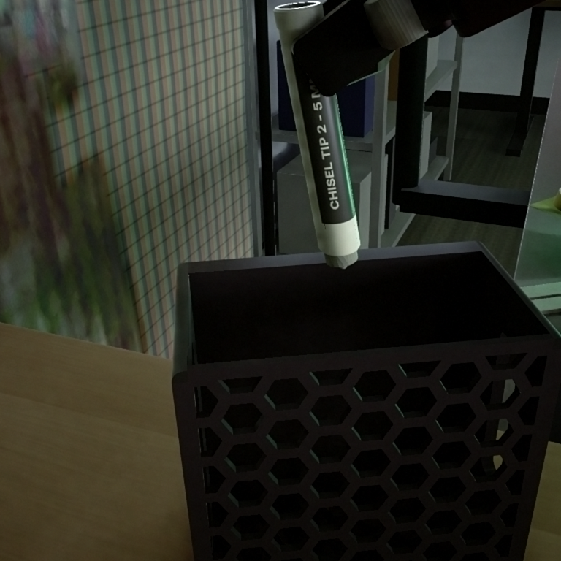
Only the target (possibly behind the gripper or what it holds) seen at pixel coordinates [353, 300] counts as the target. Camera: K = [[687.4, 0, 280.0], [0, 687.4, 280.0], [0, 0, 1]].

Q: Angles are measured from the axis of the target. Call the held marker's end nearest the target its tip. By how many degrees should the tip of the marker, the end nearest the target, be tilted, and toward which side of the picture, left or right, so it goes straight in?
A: 9° to the left
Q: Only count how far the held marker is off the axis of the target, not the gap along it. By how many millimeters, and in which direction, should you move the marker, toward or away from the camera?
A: 21.8 mm toward the camera
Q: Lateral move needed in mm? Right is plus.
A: 4.2 mm
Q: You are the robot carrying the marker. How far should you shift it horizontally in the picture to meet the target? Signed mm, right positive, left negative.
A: +4.2 mm
